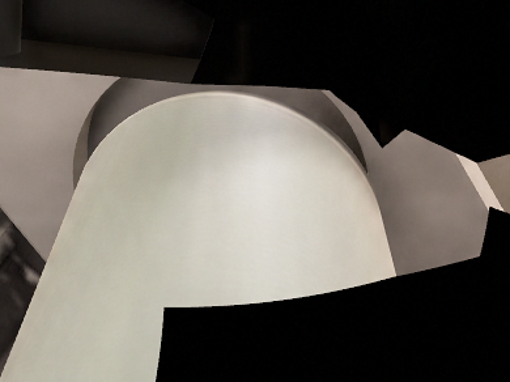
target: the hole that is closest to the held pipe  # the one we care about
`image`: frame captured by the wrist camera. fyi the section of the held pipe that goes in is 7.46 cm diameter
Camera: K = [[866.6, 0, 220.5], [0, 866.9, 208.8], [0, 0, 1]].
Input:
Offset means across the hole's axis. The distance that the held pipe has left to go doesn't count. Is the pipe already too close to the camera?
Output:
No

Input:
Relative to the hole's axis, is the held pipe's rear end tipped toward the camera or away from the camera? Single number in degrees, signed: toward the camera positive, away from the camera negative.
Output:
+1

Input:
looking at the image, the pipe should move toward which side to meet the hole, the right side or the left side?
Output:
the left side

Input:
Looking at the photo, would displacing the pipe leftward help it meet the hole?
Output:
Yes

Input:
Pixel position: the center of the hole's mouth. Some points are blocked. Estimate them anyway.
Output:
(218, 193)

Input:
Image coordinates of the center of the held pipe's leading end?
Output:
(225, 234)

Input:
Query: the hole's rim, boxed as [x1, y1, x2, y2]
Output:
[73, 48, 369, 315]

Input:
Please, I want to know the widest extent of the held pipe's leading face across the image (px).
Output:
308 px

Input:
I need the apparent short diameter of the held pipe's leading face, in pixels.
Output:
266 px

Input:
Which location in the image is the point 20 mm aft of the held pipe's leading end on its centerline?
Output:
(222, 280)

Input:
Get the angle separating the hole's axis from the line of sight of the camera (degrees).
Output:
29°

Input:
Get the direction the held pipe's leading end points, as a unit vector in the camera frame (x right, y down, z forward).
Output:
[0.04, -0.48, 0.87]

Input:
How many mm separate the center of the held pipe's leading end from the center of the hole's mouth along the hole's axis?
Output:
12.1 mm

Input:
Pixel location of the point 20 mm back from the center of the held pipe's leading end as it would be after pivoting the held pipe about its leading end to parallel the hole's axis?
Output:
(215, 280)

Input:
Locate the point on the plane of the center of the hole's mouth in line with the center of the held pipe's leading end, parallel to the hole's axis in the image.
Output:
(230, 210)

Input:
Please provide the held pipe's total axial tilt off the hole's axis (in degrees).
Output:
4°
